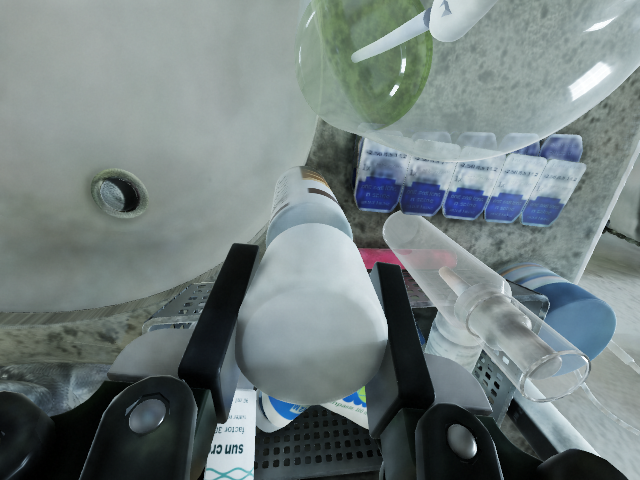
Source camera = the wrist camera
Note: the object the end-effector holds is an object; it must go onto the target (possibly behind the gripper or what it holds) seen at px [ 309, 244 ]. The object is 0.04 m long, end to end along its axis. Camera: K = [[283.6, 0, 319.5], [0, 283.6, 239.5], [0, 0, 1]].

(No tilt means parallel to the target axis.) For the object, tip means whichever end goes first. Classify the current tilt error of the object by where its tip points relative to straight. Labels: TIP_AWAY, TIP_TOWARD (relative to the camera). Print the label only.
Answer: TIP_AWAY
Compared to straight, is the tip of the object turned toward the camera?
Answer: No
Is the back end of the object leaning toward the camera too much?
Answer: Yes
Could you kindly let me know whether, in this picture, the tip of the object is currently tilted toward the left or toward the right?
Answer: The tip is tilted toward the right.
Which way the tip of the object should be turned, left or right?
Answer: It should be turned to the left.
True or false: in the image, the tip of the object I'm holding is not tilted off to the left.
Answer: True
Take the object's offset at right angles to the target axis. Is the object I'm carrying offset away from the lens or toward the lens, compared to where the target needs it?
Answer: It's offset away from the lens.
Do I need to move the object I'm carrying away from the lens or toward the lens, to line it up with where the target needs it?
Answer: I need to move it toward the lens.
